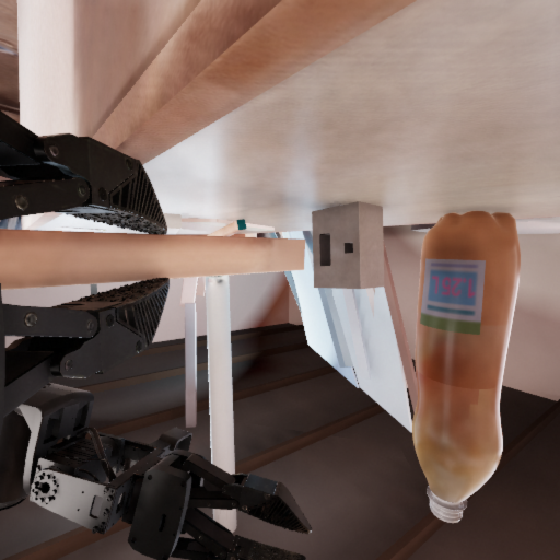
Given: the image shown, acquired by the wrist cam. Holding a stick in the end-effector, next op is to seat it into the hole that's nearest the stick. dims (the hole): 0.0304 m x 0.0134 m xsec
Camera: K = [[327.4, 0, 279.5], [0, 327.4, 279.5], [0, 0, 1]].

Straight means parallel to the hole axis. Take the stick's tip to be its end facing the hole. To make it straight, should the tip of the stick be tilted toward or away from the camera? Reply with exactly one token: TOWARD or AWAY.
TOWARD
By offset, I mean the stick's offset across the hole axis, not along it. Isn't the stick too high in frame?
No
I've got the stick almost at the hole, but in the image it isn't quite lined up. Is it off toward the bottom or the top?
bottom
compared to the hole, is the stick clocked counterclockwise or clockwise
clockwise
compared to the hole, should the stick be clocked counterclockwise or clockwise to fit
counterclockwise
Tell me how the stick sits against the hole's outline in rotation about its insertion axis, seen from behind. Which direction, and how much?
Clockwise, 7 degrees
